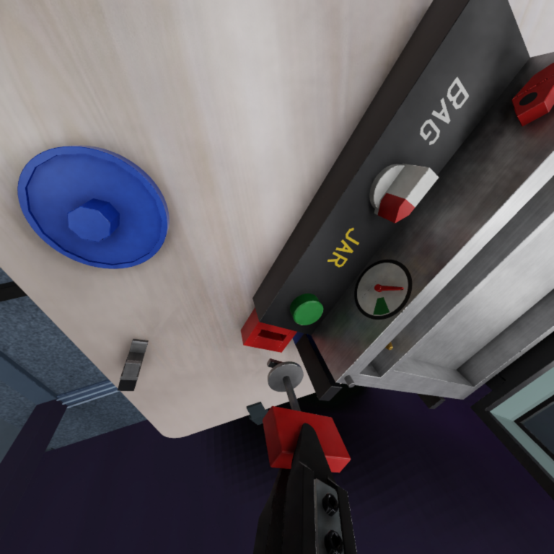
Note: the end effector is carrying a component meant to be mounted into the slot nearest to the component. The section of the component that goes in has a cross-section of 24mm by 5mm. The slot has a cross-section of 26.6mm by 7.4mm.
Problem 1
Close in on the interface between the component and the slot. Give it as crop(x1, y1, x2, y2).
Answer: crop(150, 270, 330, 450)
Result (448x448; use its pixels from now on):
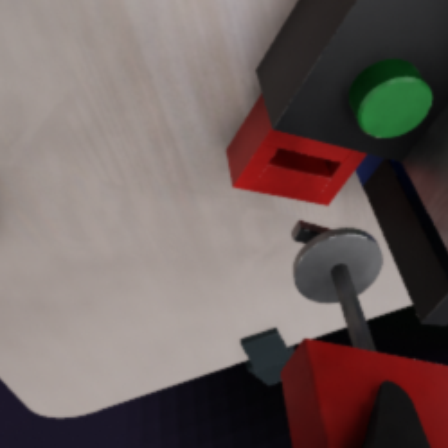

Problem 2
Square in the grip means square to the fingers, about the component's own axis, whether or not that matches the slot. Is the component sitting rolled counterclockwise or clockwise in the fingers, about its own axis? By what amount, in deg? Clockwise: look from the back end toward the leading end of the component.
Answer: Counterclockwise, 1°

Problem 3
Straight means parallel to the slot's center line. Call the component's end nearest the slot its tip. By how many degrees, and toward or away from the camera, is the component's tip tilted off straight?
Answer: 10 degrees, away from the camera.

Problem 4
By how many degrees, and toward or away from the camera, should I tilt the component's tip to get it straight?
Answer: 10 degrees, toward the camera.

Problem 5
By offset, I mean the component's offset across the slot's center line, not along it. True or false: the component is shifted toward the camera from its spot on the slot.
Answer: True

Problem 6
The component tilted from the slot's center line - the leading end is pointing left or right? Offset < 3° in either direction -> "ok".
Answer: ok

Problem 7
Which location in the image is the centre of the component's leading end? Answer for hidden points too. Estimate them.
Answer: [327, 231]

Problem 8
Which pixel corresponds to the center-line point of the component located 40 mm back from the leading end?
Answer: [365, 351]

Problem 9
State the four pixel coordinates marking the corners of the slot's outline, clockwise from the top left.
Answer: [279, 148], [341, 163], [331, 178], [269, 164]

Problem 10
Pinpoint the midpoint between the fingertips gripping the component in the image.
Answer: [380, 398]

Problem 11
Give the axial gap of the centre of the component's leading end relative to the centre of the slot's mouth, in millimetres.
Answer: 33.6 mm

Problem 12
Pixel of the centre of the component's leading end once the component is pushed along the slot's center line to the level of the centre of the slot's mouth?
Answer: [301, 153]

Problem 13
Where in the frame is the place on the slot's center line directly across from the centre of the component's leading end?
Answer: [332, 242]

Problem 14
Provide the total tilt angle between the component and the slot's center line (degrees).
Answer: 10°
